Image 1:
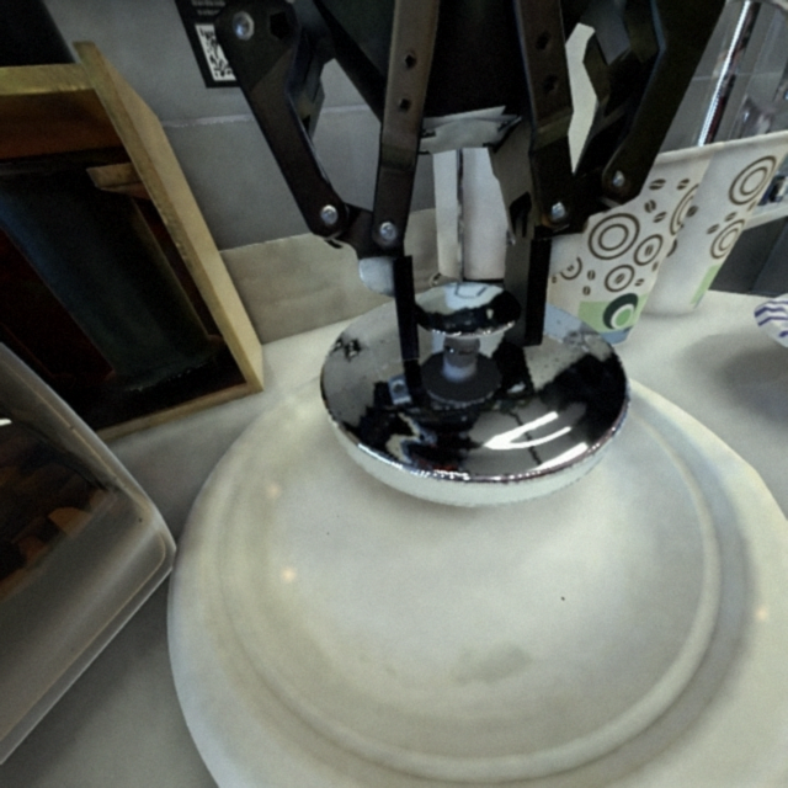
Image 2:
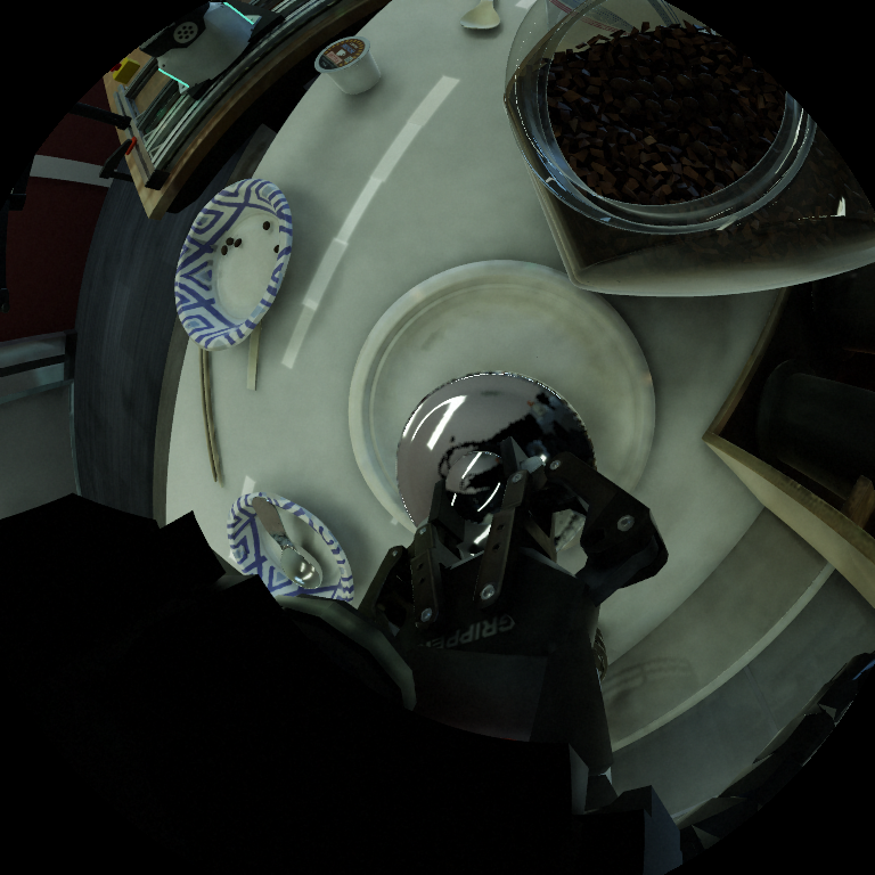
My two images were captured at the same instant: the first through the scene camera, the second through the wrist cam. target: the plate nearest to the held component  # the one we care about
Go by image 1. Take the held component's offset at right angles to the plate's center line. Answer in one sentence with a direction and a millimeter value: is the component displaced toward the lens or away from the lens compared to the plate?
It is displaced 20.8 mm away from the lens.
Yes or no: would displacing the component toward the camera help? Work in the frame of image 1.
Yes
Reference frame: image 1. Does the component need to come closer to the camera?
Yes.
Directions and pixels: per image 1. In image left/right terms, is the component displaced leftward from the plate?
No
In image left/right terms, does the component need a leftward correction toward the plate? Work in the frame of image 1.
Yes
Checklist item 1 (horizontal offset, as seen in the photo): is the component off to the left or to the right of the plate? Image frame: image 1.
Right
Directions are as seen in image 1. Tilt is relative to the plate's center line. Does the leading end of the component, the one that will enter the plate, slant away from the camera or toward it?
away
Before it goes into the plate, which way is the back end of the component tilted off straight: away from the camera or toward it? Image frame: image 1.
The back end is tilted 10.3° toward the camera.
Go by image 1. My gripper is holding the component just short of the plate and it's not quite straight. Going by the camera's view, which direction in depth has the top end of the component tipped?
Toward the camera
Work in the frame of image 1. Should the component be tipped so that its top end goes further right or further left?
left
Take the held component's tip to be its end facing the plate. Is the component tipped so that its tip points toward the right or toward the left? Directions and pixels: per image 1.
Its tip points toward the left.
